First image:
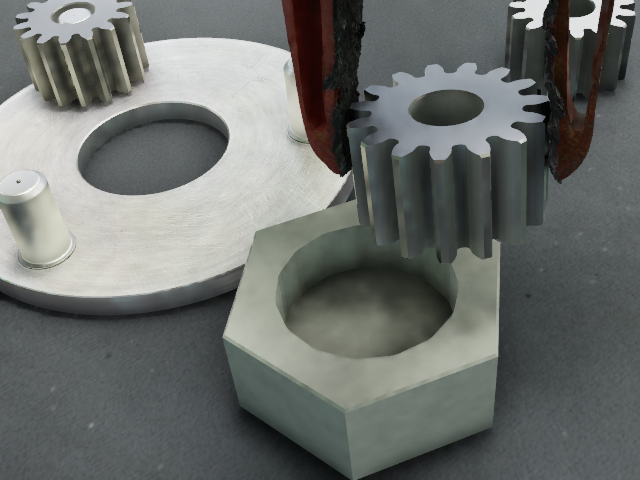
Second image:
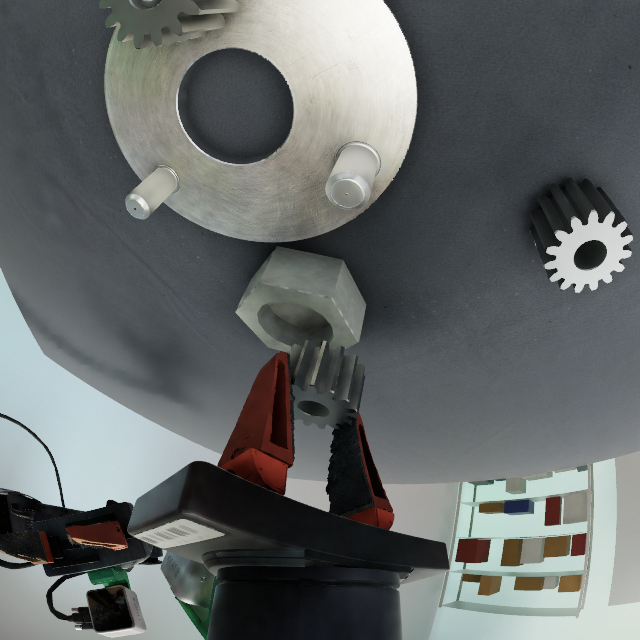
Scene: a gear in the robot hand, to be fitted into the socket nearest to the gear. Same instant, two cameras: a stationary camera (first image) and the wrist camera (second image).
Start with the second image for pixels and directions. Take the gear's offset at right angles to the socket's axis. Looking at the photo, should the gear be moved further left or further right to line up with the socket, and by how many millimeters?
Further left, 21 mm
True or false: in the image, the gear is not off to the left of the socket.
True
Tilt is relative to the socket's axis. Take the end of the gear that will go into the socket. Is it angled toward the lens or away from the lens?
Away from the lens
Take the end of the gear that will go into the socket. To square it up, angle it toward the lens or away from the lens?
Toward the lens
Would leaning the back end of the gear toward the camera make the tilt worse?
Yes
